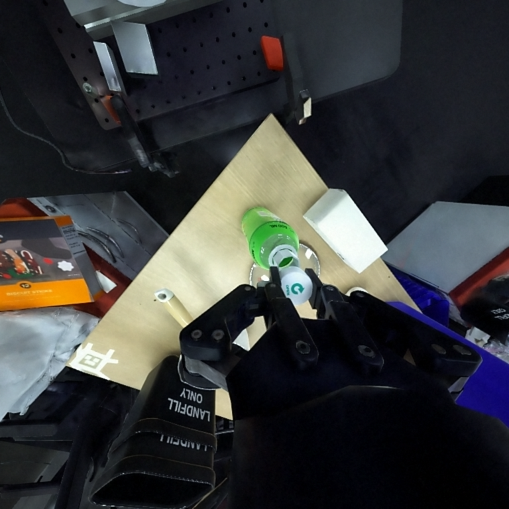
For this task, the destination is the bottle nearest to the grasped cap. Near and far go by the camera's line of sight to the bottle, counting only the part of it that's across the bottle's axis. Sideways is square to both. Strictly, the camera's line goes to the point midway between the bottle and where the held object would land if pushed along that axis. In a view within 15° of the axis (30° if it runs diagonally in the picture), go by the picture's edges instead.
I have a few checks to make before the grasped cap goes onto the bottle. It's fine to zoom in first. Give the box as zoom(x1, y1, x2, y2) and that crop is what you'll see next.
zoom(220, 220, 320, 320)
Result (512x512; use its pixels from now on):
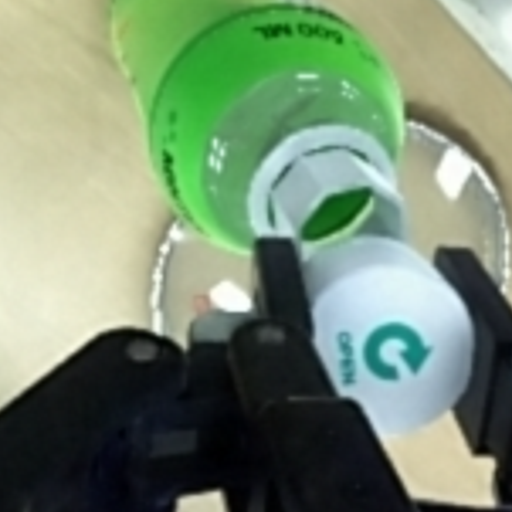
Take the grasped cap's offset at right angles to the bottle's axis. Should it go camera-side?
Yes.
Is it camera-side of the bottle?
No.
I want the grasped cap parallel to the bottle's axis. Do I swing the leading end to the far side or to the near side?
Near side
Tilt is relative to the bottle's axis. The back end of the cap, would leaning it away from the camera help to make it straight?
Yes
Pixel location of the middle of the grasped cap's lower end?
(363, 313)
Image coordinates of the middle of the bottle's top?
(352, 237)
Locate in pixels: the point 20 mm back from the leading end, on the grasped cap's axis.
(386, 351)
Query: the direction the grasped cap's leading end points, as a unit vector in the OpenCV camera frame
[0.03, -0.15, 0.99]
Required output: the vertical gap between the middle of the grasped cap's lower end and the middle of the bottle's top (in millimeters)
12.9 mm
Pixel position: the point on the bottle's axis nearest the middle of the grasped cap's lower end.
(375, 268)
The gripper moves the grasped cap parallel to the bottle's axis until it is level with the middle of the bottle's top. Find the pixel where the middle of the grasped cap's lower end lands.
(341, 279)
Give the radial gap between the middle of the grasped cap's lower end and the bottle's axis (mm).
9.4 mm
